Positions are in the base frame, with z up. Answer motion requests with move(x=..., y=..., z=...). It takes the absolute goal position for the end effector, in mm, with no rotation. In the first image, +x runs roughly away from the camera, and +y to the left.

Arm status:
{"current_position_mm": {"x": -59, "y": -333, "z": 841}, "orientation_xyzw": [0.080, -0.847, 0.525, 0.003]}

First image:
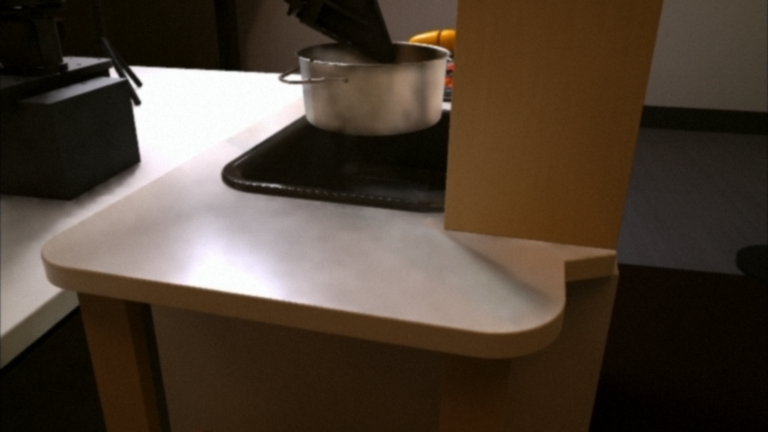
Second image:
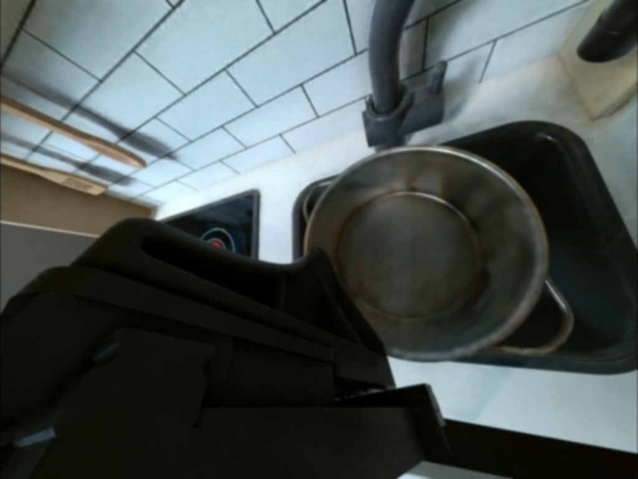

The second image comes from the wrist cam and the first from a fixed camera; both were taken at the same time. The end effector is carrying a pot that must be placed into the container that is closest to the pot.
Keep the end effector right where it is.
move(x=-59, y=-333, z=841)
